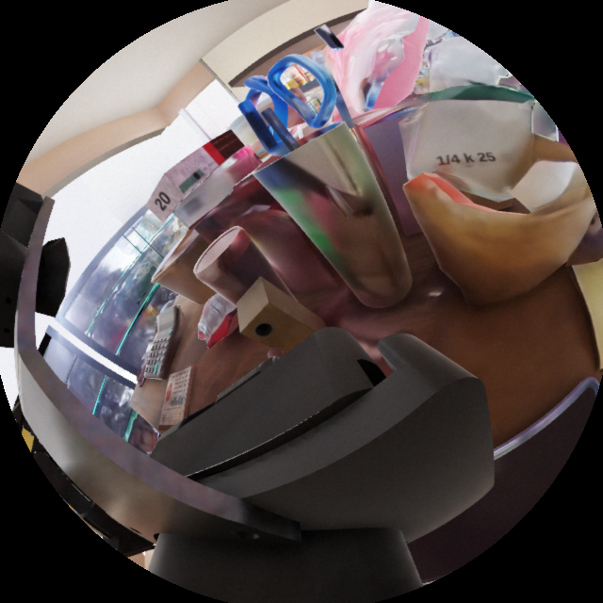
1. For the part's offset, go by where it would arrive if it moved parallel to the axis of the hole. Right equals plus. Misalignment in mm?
3 mm
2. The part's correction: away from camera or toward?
Toward the camera.
